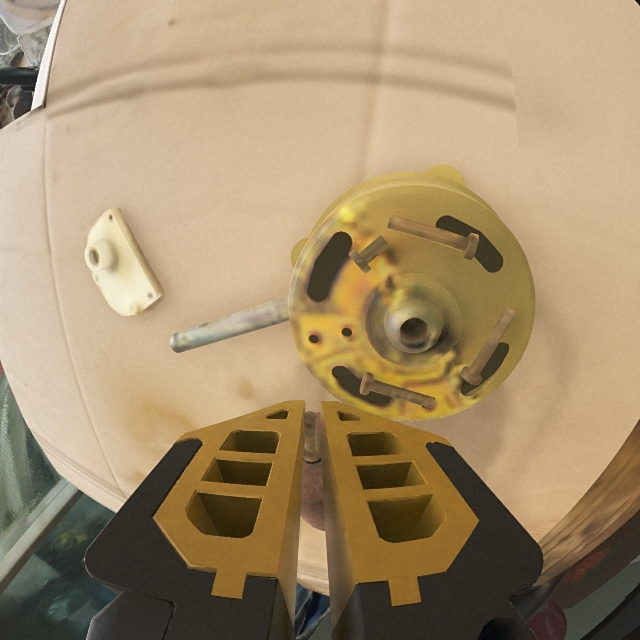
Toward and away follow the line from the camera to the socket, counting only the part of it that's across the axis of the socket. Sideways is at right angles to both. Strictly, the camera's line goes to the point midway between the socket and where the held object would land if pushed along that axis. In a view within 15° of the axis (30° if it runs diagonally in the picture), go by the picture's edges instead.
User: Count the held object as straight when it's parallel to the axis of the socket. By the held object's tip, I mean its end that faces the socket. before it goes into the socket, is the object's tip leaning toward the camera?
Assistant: no
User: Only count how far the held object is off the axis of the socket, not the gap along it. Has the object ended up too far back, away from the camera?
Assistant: No
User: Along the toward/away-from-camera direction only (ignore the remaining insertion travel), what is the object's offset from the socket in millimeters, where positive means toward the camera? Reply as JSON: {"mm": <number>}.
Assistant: {"mm": 3}
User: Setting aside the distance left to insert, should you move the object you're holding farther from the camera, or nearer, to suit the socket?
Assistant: Farther
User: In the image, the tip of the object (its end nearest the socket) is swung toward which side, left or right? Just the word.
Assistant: left
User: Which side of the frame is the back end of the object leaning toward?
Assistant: Right
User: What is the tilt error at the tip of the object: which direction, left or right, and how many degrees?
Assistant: Left, 11.0°
